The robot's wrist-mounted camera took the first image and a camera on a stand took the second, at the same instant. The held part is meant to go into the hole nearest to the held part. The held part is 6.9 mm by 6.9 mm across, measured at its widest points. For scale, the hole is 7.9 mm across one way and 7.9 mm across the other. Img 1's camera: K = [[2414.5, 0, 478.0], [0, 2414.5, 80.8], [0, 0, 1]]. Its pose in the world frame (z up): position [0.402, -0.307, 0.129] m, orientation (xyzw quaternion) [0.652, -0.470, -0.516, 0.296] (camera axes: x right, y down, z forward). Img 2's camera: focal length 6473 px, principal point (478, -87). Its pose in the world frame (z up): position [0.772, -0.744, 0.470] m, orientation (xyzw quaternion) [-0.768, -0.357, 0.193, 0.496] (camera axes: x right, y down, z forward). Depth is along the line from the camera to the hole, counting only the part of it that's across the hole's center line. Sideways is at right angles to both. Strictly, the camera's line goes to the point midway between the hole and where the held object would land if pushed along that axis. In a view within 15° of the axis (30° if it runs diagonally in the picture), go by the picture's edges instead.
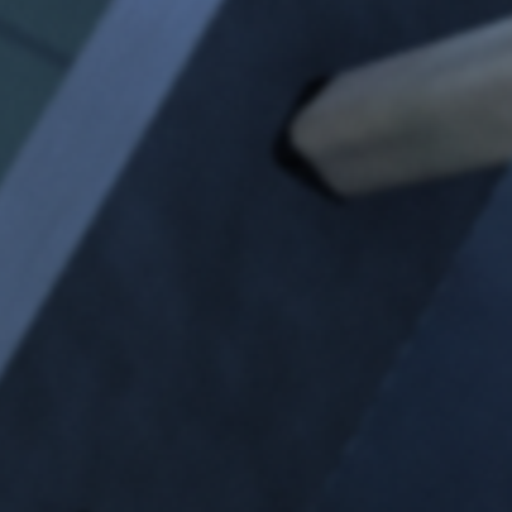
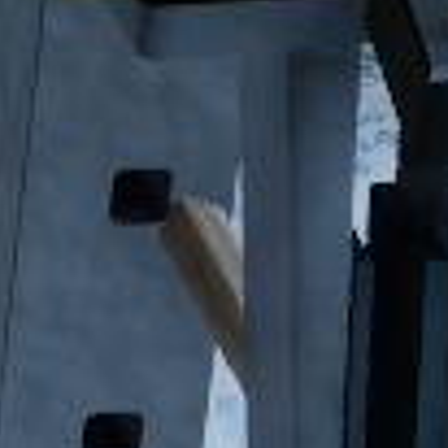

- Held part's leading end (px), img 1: (338, 137)
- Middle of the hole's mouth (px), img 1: (334, 141)
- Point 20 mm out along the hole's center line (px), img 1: (436, 108)
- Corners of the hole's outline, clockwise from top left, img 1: (316, 67), (403, 124), (353, 215), (264, 158)
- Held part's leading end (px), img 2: (186, 216)
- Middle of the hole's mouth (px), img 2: (141, 196)
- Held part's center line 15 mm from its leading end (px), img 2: (218, 274)
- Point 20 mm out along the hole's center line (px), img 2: (186, 272)
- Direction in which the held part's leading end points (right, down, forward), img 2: [-0.30, -0.43, 0.85]
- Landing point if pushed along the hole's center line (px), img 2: (162, 177)
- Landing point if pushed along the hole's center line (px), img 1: (289, 153)

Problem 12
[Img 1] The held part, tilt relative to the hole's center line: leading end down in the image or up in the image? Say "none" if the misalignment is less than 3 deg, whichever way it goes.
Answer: none

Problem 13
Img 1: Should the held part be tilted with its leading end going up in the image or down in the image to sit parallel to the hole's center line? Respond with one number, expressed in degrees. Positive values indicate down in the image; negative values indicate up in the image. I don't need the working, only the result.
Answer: 1

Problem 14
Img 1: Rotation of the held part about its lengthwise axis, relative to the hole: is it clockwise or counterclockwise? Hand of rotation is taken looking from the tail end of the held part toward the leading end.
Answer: Clockwise

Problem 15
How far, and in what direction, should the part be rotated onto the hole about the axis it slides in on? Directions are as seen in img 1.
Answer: 15 degrees counterclockwise

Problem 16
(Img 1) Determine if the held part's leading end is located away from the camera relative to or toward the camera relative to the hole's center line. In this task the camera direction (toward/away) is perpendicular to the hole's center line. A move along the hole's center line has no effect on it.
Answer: Toward

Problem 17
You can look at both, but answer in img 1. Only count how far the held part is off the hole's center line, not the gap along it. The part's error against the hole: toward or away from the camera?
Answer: Toward

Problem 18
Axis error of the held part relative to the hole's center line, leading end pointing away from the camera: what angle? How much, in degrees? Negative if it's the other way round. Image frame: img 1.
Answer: -1

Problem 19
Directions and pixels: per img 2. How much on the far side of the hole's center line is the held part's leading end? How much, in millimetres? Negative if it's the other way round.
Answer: -0.8
